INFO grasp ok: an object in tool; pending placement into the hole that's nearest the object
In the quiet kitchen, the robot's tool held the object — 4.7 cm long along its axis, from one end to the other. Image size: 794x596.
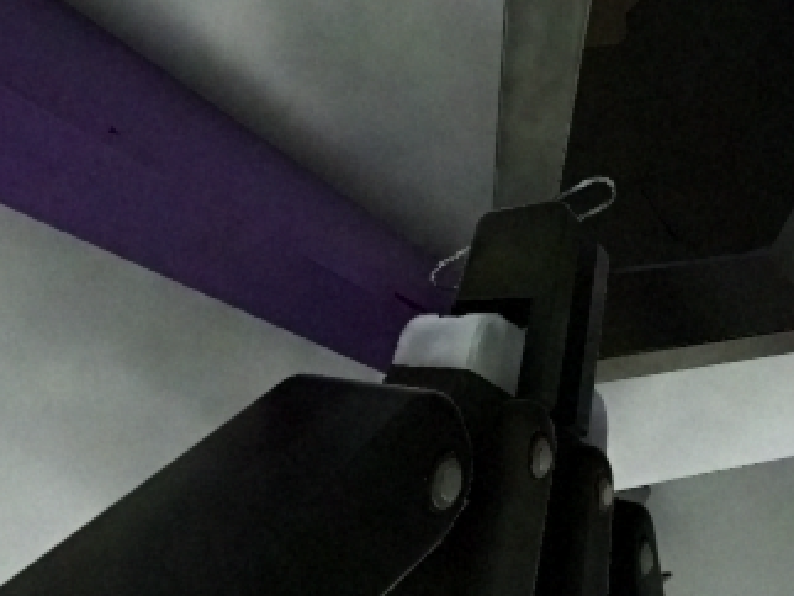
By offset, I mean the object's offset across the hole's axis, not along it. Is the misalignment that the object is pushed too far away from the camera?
Yes
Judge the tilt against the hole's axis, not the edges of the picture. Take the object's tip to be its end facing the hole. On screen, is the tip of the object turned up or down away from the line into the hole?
up
